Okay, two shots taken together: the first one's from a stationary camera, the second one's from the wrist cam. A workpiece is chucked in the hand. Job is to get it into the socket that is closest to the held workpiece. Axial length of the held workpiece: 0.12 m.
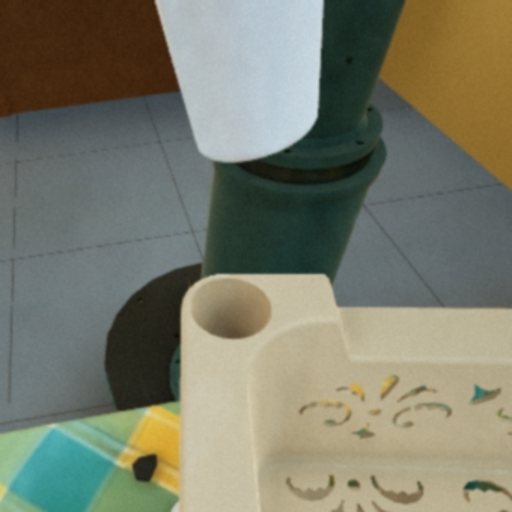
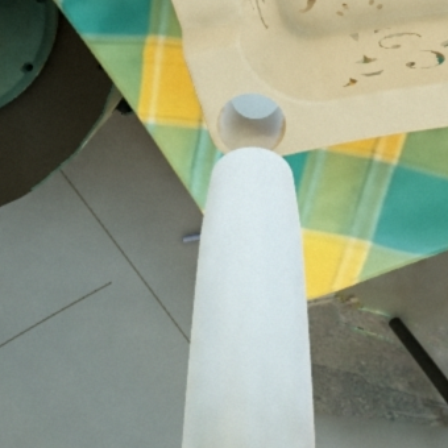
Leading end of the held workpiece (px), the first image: x=254, y=129
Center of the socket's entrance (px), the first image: x=230, y=307
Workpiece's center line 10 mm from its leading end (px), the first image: x=243, y=39
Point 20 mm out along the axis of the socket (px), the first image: x=243, y=224
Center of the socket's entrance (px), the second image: x=251, y=125
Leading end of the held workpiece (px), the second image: x=251, y=178
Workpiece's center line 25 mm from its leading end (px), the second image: x=250, y=270
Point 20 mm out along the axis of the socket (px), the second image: x=247, y=151
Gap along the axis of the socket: 35.6 mm
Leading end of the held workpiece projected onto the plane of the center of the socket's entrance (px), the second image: x=258, y=126
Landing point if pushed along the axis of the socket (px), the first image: x=227, y=312
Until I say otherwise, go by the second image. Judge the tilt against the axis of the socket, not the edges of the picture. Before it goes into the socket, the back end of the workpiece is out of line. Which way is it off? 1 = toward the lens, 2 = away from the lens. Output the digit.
2
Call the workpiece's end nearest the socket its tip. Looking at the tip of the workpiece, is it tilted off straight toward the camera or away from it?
Toward
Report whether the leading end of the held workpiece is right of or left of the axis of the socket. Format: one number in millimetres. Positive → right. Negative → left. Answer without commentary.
1.7
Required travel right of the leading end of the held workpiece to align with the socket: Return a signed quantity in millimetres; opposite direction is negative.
-1.7
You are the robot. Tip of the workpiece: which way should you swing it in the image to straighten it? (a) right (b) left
a
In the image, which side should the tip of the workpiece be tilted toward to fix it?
Right
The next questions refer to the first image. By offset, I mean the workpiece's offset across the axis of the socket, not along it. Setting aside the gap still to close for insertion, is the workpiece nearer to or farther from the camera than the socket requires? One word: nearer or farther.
nearer
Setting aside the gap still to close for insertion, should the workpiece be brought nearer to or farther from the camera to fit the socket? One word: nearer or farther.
farther
